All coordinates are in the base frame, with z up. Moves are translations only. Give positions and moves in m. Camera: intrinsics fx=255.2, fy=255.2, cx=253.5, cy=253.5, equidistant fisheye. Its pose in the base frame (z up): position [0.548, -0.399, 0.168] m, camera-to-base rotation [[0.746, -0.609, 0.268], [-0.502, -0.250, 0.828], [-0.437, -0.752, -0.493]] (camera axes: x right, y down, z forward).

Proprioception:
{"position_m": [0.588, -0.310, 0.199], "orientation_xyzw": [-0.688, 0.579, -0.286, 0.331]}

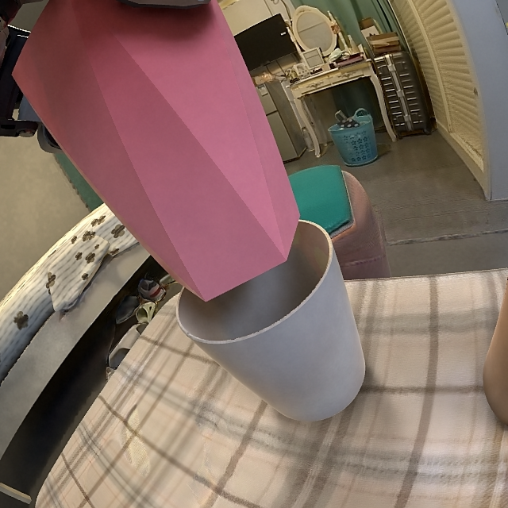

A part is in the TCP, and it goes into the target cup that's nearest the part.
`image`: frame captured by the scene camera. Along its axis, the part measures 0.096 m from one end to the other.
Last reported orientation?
[-0.688, 0.579, -0.286, 0.331]
